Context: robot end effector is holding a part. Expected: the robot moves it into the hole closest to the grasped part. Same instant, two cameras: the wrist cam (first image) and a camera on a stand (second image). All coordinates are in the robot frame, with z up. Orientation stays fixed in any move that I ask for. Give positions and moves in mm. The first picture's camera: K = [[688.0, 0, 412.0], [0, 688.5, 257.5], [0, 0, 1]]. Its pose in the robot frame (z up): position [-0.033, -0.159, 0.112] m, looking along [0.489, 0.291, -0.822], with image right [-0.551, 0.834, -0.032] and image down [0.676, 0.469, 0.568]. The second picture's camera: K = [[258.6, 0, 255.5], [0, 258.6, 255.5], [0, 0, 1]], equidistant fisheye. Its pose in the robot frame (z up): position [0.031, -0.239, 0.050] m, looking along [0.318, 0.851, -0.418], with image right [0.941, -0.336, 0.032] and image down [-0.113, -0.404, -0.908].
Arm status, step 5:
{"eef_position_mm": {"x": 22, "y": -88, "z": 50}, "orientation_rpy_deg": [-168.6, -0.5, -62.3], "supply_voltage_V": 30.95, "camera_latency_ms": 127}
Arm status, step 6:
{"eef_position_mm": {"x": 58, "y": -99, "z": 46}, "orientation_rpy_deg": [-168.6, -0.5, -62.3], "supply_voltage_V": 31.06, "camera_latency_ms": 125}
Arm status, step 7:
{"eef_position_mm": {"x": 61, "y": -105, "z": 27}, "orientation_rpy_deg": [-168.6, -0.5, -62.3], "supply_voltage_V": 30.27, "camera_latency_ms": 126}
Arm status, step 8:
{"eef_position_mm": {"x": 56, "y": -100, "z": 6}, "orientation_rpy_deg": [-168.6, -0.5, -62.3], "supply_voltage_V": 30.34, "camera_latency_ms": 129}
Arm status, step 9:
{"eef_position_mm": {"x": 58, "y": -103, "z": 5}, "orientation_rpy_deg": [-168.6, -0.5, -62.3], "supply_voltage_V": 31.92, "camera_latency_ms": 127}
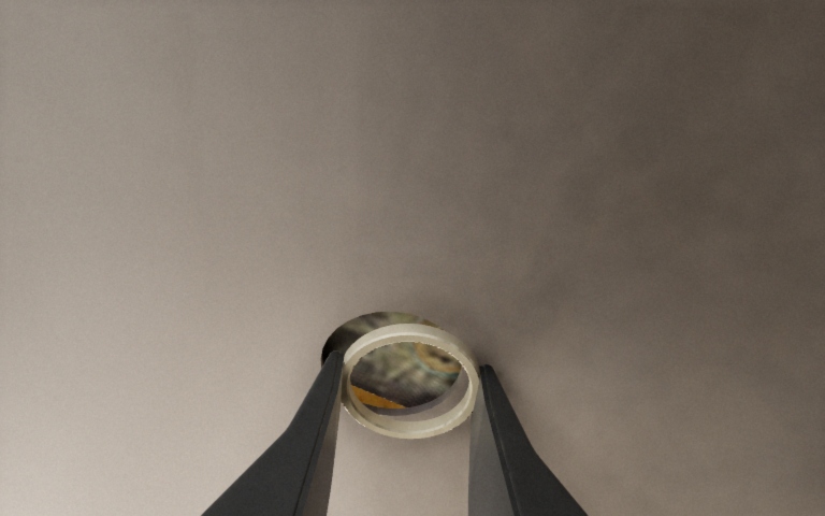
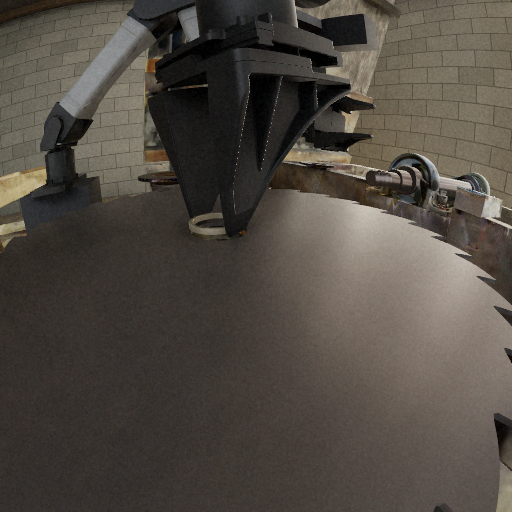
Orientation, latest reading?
[-168.6, -0.5, -62.3]
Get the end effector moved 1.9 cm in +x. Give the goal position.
{"x": 77, "y": -103, "z": 5}
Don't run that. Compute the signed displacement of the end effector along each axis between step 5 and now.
{"x": 36, "y": -15, "z": -45}
